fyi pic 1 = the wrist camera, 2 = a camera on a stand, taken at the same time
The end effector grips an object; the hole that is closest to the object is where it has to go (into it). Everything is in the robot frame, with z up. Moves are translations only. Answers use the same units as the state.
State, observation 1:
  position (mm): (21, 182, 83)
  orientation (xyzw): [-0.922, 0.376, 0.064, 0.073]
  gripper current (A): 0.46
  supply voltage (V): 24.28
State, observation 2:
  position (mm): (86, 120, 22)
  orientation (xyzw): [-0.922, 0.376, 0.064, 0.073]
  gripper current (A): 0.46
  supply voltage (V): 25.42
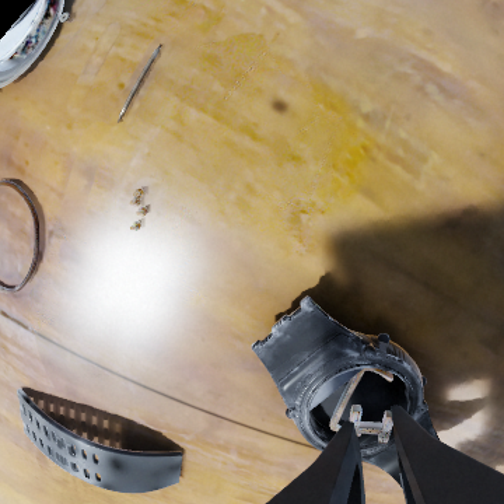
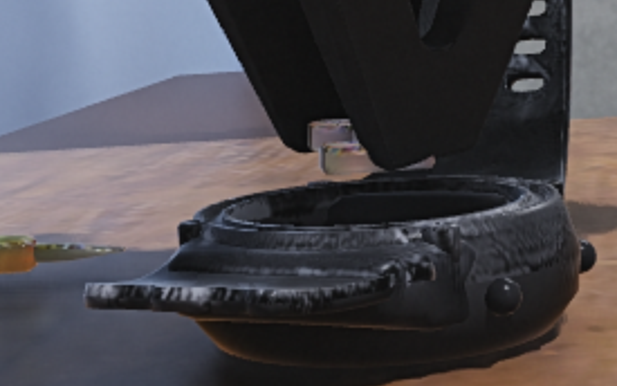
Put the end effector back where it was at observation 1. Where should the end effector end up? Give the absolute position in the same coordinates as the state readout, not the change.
(21, 182, 83)

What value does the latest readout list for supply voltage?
25.42 V

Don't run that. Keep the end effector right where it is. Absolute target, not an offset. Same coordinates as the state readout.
(86, 120, 22)
